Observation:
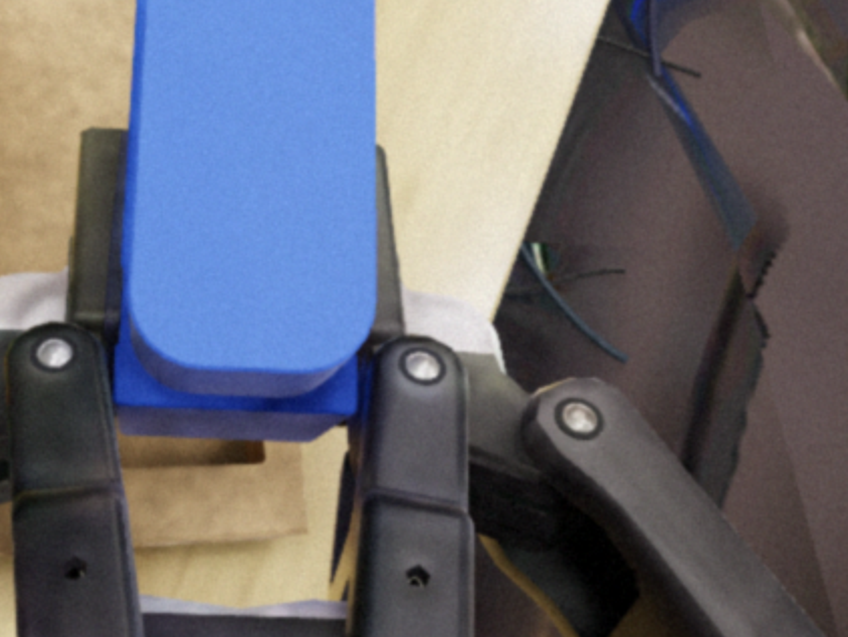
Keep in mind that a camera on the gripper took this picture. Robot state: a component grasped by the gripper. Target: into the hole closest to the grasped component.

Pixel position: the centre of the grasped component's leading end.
(223, 247)
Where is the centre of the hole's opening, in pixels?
(170, 293)
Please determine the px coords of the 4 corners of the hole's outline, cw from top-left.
(79, 129), (240, 139), (265, 463), (91, 470)
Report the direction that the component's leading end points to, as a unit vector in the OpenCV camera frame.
[-0.07, 0.27, 0.96]
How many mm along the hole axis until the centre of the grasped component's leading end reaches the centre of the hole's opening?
30 mm
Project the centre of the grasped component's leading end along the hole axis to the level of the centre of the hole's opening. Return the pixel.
(173, 291)
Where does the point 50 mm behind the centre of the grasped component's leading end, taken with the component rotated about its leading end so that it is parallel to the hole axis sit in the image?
(350, 134)
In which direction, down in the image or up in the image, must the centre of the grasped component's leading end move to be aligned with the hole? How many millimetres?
0 mm
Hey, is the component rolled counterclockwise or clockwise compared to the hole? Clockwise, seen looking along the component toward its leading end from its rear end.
clockwise
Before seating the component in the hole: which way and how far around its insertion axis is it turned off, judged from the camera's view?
clockwise 6°
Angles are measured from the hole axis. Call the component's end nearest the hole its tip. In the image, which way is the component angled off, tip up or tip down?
Tip up
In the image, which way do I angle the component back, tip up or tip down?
Tip down
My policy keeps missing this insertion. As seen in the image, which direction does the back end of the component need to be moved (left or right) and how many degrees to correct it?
Right, 15 degrees
